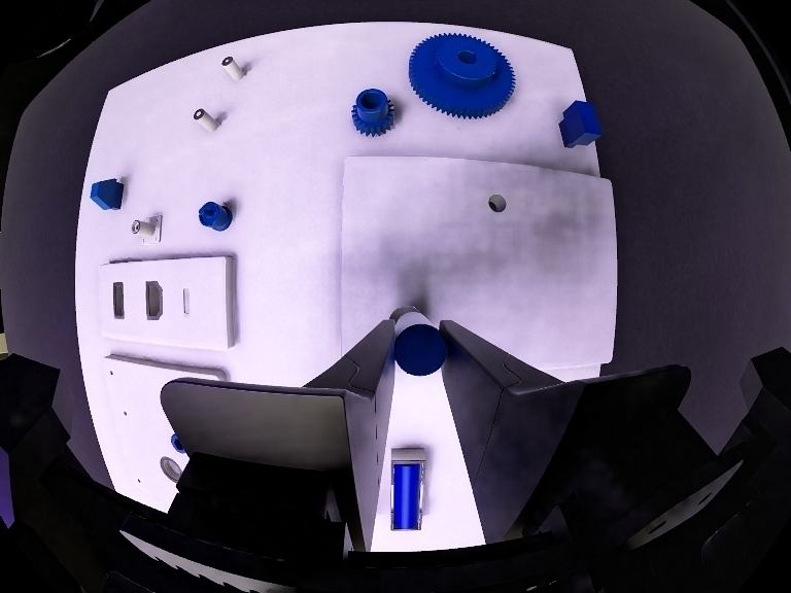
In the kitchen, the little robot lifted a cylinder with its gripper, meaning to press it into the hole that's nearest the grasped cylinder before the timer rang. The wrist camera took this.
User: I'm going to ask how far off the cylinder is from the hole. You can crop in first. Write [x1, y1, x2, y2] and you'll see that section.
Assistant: [360, 280, 470, 390]
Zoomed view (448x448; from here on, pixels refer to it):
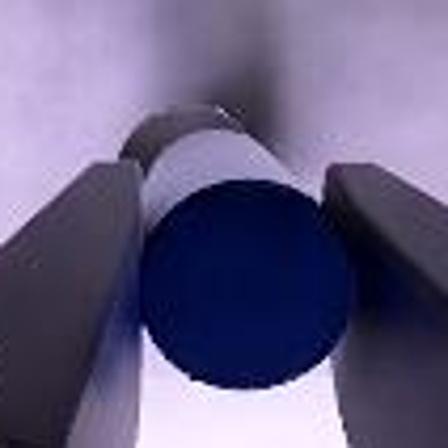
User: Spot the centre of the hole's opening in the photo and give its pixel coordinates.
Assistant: [190, 178]
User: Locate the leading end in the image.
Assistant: [215, 201]
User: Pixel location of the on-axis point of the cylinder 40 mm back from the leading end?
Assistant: [240, 265]
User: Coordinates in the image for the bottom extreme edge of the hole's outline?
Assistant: [189, 251]
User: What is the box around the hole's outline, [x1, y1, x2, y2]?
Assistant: [115, 105, 264, 250]
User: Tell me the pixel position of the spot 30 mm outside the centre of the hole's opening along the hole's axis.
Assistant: [204, 221]
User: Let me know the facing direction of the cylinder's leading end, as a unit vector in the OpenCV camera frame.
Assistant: [0.01, -0.02, 1.00]
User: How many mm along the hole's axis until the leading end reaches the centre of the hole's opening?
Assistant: Can't tell exactly from nearly end-on: probably 0 to 6 mm. A side view would settle it.
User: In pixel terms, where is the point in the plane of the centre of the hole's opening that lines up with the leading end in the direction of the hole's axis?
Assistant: [213, 197]
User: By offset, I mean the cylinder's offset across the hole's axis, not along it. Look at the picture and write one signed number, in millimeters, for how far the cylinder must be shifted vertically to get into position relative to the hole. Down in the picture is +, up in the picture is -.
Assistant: -2 mm
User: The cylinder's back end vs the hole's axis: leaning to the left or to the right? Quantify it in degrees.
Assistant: Left, 1 degree
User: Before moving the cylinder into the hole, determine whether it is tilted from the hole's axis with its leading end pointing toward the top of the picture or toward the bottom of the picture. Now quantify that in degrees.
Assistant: Down, 1 degree
